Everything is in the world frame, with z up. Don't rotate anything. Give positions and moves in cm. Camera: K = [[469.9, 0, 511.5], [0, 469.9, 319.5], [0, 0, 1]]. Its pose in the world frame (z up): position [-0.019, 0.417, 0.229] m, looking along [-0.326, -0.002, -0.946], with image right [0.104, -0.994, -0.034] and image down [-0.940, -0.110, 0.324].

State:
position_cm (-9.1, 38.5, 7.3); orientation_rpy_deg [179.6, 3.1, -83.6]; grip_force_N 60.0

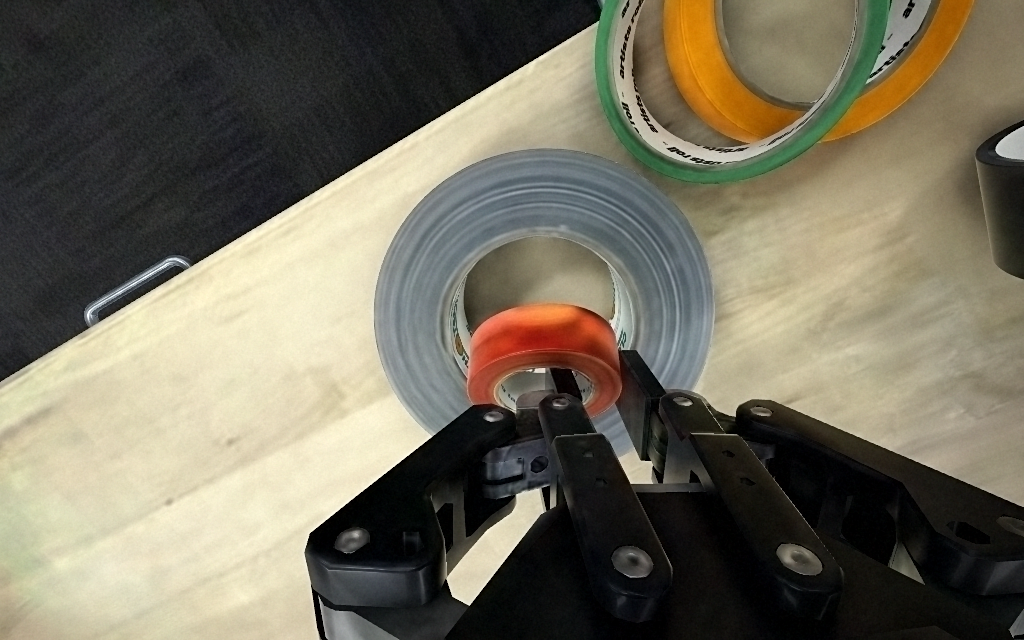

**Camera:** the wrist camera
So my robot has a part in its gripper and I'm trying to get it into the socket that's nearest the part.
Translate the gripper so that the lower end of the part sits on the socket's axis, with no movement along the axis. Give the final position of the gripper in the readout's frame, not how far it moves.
(-9.0, 38.5, 7.3)
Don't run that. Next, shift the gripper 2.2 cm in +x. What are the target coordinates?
(-6.9, 38.5, 7.3)
